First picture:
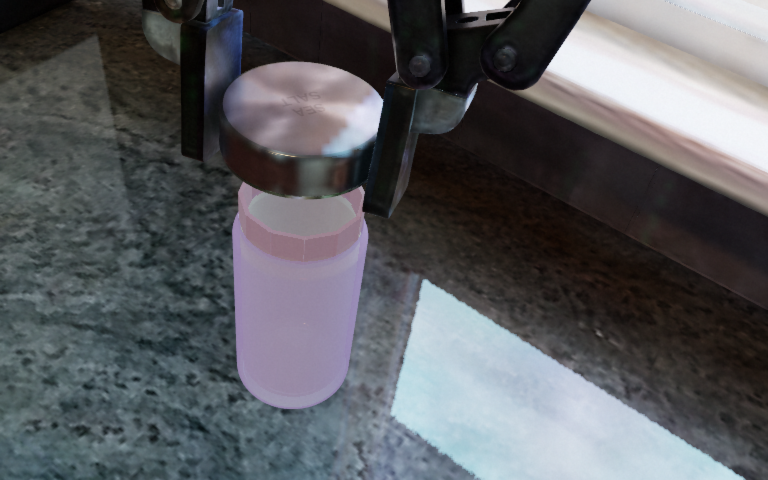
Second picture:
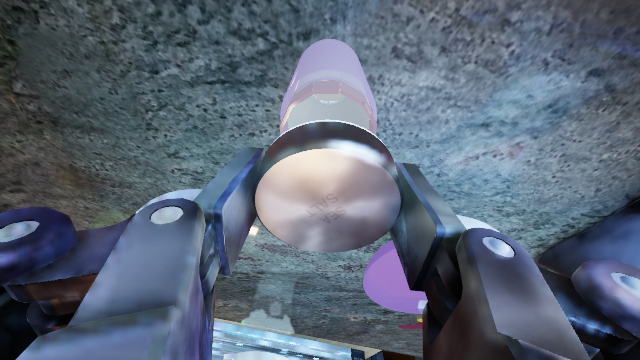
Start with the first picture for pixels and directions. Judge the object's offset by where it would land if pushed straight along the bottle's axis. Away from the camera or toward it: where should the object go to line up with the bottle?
Away from it
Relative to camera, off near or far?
Near
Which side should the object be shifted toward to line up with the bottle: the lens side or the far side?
the far side
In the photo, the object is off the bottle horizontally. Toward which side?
The left side
